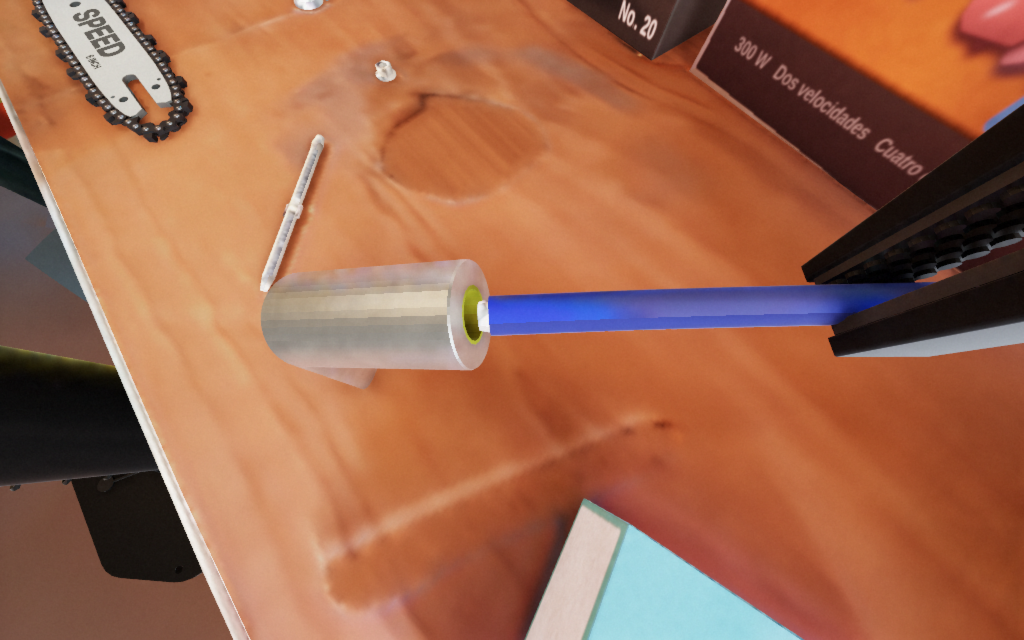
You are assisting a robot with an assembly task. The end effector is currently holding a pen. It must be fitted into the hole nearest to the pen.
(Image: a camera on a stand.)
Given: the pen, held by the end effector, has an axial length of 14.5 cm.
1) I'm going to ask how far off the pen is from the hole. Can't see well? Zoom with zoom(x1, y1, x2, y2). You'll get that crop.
zoom(430, 210, 620, 400)
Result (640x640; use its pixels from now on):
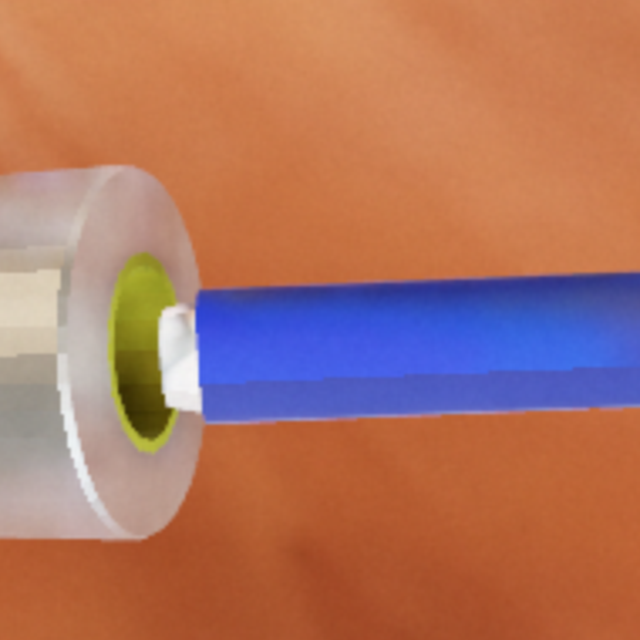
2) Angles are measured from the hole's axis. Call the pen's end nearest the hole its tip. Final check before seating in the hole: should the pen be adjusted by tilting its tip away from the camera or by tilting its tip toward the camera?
It should be adjusted by tilting its tip 14° away from the camera.
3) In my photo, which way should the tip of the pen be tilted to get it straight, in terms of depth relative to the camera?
Away from the camera
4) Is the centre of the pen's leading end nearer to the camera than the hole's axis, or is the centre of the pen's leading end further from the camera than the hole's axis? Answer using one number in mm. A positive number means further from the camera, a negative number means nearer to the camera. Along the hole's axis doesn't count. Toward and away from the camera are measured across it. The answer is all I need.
-5.5
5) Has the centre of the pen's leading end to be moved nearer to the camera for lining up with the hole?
no
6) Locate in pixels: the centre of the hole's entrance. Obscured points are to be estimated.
(149, 352)
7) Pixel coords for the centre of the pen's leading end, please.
(165, 357)
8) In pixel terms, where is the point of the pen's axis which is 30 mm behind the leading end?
(599, 343)
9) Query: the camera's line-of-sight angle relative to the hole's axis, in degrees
68°
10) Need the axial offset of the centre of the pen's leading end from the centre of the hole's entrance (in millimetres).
3.4 mm
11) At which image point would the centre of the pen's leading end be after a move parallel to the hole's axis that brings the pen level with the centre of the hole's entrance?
(120, 359)
